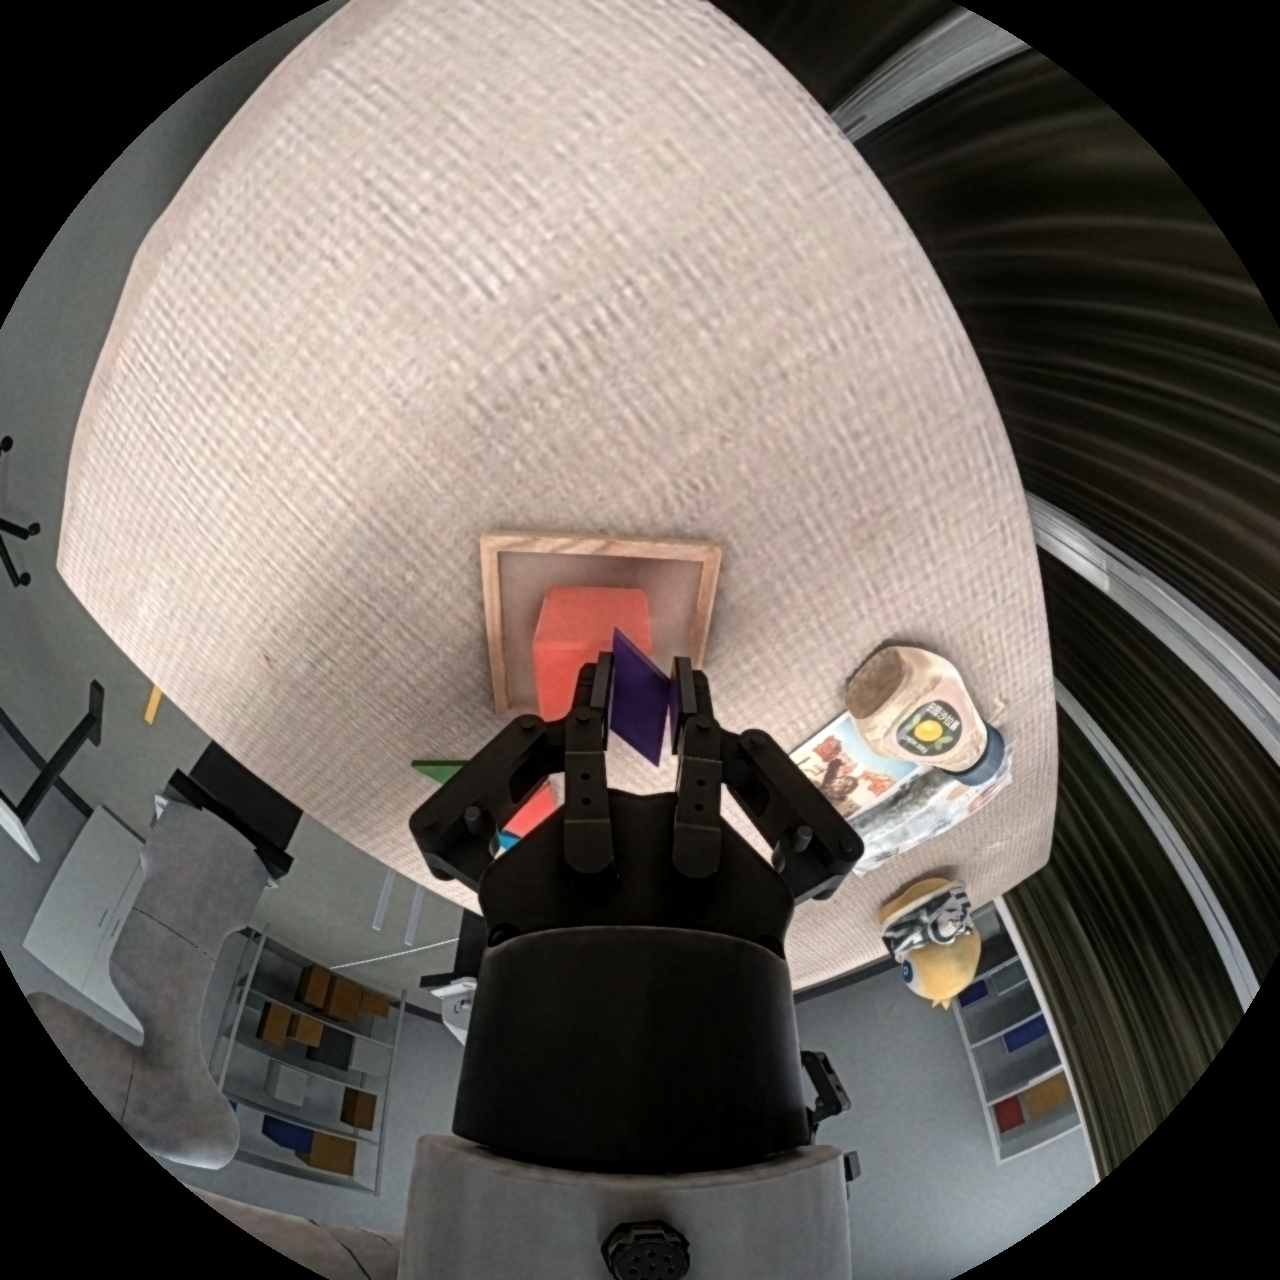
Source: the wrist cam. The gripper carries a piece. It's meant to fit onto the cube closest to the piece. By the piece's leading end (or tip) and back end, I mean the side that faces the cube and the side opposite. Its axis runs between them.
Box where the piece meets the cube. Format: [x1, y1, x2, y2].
[500, 550, 870, 920]
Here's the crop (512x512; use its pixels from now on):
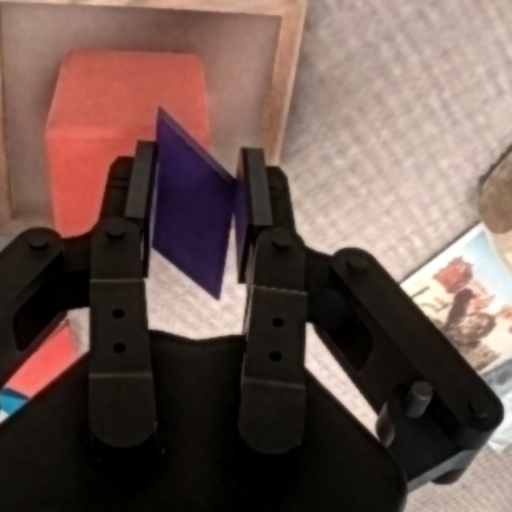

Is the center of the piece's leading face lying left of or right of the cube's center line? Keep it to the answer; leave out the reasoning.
right

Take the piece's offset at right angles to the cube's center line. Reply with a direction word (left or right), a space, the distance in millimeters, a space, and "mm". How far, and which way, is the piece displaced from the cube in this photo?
right 21.1 mm

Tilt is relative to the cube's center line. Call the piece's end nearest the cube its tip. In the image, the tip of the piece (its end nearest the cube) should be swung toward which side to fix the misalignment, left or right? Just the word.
left

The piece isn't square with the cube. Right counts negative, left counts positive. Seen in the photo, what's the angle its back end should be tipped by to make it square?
-3°

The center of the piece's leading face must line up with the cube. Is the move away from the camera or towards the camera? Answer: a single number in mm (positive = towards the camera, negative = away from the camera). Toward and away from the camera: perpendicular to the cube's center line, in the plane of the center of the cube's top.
-3.8

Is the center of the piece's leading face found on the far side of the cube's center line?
no

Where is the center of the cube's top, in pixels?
(127, 195)

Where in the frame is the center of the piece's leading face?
(192, 207)

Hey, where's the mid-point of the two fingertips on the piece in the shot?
(197, 182)

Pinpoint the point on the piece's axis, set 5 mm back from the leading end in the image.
(191, 218)

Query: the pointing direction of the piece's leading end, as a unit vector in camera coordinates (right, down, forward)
[0.01, -0.55, 0.83]

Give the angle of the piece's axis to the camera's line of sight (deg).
41°

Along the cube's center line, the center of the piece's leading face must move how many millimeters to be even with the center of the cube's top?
10.8 mm

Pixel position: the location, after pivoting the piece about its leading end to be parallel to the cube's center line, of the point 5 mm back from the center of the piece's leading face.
(192, 218)

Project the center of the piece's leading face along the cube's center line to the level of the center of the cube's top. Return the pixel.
(190, 187)

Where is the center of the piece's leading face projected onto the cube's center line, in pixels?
(126, 216)

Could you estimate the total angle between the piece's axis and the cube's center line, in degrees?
3°
